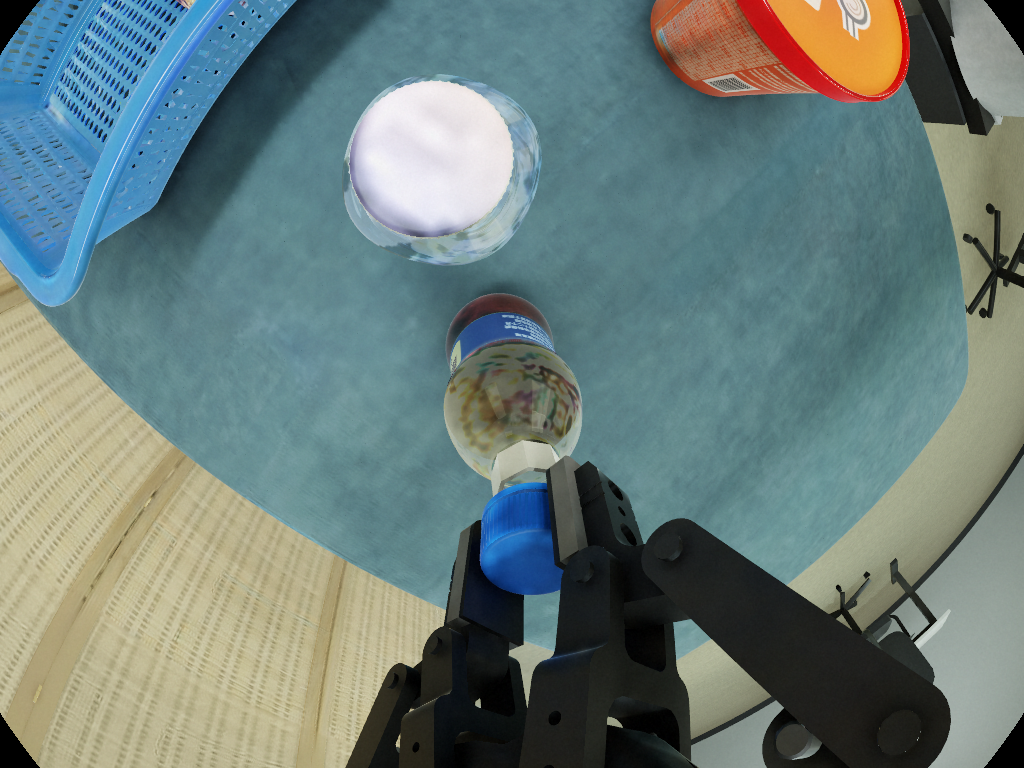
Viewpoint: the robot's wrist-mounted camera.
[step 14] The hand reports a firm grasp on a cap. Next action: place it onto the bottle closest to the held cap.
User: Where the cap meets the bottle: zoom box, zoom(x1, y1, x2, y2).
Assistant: zoom(460, 440, 620, 600)
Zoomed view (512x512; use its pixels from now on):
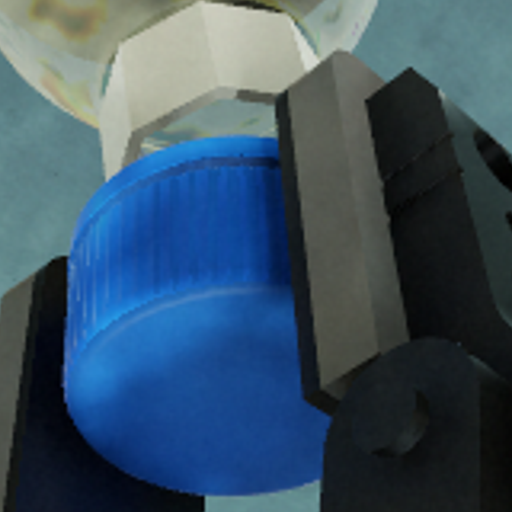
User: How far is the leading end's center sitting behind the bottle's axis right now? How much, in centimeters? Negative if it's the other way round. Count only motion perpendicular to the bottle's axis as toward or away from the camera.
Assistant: -0.1
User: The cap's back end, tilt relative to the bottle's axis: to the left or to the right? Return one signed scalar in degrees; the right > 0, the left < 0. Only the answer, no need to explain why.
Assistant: -6
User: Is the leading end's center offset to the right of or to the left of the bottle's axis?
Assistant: left
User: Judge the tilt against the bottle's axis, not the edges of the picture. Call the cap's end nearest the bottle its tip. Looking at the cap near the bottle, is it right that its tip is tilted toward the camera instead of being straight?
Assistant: No
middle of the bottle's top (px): (233, 183)
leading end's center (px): (233, 258)
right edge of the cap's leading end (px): (396, 234)
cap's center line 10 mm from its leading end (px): (237, 336)
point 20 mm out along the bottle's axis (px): (265, 328)
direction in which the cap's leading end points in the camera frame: [0.01, -0.43, 0.90]
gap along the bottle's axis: 1.1 cm
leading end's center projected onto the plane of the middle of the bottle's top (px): (217, 182)
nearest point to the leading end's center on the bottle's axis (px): (250, 259)
